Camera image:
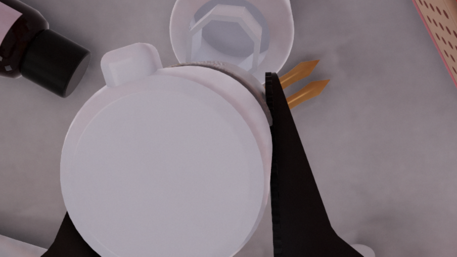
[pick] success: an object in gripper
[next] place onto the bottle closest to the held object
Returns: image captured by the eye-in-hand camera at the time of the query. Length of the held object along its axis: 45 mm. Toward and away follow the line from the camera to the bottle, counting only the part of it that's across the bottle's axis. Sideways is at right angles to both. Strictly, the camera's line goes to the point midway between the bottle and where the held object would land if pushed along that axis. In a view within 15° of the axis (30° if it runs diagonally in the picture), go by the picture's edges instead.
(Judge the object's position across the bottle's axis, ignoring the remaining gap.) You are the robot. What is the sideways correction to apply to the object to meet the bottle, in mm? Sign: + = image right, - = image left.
-3.8 mm
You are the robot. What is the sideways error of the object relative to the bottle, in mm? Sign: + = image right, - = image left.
+3.8 mm
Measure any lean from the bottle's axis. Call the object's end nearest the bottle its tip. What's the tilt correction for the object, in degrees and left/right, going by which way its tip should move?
5° left
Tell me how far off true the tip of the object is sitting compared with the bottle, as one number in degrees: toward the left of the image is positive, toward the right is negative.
-5°
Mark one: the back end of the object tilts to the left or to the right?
left
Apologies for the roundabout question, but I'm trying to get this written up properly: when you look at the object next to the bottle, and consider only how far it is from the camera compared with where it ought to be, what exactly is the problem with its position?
It's too far from the camera
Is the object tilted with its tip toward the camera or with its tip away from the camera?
It's tilted 12° with its tip away from the camera.
